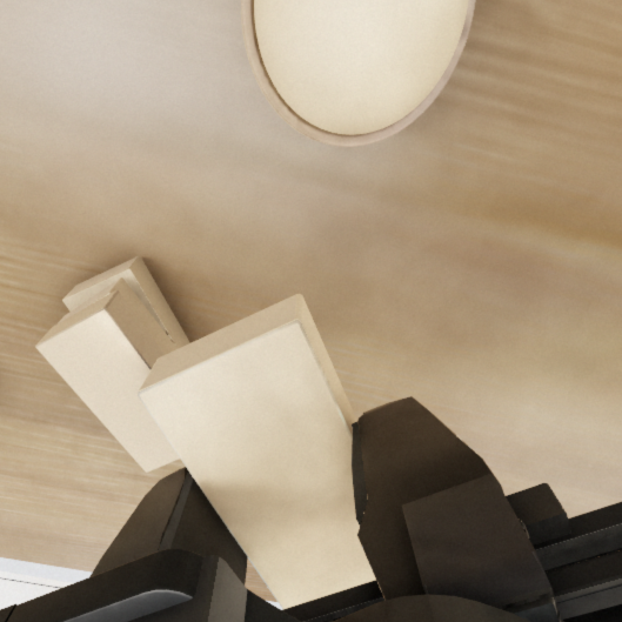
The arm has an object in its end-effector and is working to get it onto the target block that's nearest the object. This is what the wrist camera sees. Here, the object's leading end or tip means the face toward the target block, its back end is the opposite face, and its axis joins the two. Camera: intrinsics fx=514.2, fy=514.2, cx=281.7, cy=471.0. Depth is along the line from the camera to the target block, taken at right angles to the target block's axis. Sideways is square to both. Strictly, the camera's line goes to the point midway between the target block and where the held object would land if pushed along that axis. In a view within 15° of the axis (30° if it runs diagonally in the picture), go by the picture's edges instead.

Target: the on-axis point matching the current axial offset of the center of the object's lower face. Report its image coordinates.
[56, 542]

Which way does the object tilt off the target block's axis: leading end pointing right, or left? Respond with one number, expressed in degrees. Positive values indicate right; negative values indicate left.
2

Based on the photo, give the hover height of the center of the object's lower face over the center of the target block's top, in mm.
66.5

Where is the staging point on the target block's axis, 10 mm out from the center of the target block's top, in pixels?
[119, 416]

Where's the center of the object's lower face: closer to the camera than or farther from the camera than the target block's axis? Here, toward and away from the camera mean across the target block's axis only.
closer

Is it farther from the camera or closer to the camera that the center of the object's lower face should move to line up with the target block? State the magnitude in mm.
48.1 mm farther

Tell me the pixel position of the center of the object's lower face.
[294, 455]

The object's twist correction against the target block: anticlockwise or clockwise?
The twist correction is anticlockwise.

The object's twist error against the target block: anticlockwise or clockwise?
The twist error is clockwise.

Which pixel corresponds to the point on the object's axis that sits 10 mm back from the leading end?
[292, 483]

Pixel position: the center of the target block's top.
[127, 400]

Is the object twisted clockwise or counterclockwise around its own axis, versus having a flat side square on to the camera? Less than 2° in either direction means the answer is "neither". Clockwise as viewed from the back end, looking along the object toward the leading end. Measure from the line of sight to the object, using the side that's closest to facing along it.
counterclockwise

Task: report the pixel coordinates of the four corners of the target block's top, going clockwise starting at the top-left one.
[34, 346], [106, 306], [209, 446], [144, 473]

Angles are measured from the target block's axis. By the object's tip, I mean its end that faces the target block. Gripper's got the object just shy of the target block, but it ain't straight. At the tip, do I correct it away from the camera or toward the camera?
Toward

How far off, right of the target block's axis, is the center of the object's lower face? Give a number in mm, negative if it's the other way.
44.8

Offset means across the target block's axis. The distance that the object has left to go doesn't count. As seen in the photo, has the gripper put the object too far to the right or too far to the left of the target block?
It has put it too far to the right.

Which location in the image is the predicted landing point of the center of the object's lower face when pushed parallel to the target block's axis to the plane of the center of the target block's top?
[298, 322]

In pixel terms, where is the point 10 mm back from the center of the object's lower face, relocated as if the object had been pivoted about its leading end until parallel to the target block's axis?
[293, 487]

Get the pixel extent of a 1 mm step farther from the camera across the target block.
2.3

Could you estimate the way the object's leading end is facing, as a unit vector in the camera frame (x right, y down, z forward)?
[0.04, -0.57, 0.82]
